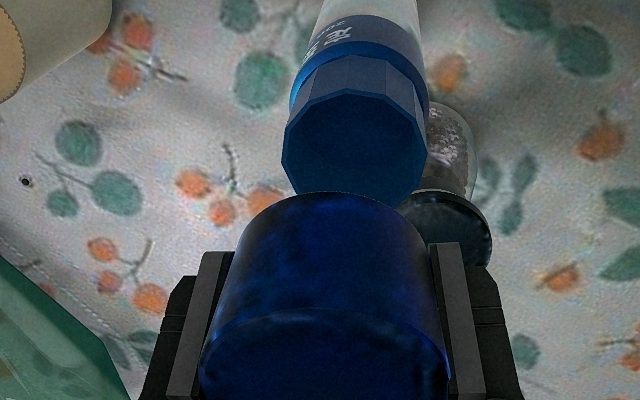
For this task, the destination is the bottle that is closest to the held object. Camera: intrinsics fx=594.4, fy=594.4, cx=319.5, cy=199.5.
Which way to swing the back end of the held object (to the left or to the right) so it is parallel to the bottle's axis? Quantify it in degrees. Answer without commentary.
Left, 3 degrees
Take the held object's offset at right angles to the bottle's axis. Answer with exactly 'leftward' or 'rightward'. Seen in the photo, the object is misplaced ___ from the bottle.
leftward
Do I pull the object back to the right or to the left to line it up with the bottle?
right
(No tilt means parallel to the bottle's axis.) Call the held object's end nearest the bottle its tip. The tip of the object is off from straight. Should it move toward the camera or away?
away
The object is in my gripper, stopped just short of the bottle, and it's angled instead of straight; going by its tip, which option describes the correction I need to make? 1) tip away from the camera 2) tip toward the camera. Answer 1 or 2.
1
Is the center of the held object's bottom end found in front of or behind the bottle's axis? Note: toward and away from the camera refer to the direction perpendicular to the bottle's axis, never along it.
Behind
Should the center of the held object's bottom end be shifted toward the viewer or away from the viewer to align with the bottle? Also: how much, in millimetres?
Toward, 10.5 mm
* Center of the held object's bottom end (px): (331, 265)
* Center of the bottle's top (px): (353, 158)
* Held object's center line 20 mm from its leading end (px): (327, 332)
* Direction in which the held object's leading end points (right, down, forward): [0.06, -0.63, 0.78]
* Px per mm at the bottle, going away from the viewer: 3.2
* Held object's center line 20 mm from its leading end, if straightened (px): (324, 323)
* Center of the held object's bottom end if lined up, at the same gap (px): (345, 230)
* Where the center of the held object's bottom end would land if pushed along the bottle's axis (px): (341, 188)
